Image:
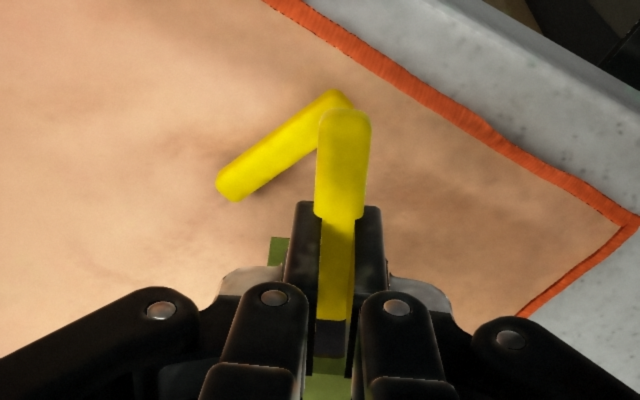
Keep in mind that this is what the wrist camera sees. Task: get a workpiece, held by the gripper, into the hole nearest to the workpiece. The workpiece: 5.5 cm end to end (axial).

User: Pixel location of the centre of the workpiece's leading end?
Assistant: (329, 313)

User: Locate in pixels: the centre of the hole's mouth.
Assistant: (327, 334)

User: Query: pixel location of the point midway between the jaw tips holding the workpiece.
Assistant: (335, 240)

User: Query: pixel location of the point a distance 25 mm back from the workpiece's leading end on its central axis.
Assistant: (336, 231)

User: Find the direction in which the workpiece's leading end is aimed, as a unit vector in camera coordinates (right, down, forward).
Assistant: [-0.06, 0.86, 0.51]

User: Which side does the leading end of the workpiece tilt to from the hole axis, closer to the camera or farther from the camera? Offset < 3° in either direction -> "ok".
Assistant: closer
